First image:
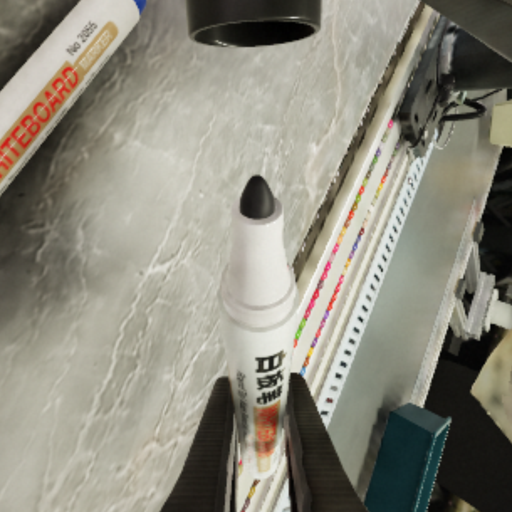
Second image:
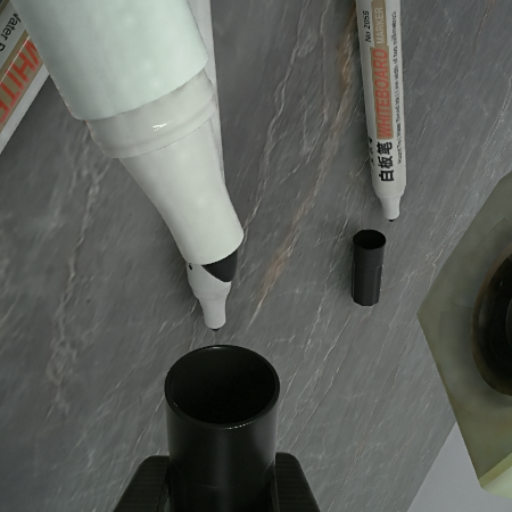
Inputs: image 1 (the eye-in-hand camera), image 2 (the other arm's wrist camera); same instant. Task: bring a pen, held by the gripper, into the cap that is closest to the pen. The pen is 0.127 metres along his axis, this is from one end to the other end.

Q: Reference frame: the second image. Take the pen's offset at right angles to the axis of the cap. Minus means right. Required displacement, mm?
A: 1 mm
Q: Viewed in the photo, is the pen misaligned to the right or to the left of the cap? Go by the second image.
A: Right
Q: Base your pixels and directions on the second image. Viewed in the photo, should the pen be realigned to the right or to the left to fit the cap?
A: Left
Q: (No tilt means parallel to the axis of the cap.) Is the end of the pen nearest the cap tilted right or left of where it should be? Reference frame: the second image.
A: right
